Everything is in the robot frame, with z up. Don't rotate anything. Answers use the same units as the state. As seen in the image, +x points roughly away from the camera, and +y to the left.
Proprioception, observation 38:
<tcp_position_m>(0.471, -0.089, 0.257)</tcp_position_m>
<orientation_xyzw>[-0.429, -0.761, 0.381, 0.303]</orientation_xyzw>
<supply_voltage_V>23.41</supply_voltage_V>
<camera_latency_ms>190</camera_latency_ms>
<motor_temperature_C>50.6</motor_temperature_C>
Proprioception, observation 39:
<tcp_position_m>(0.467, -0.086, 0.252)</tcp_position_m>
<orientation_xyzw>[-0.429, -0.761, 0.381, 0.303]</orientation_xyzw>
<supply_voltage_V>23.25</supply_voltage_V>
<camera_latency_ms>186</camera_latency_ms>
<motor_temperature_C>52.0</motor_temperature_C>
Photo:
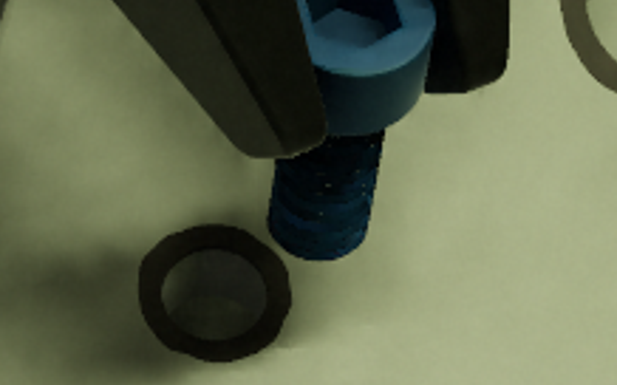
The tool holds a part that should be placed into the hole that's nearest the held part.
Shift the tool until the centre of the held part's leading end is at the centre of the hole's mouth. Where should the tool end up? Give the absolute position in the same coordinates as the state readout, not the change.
(0.467, -0.078, 0.240)
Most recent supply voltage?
23.25 V
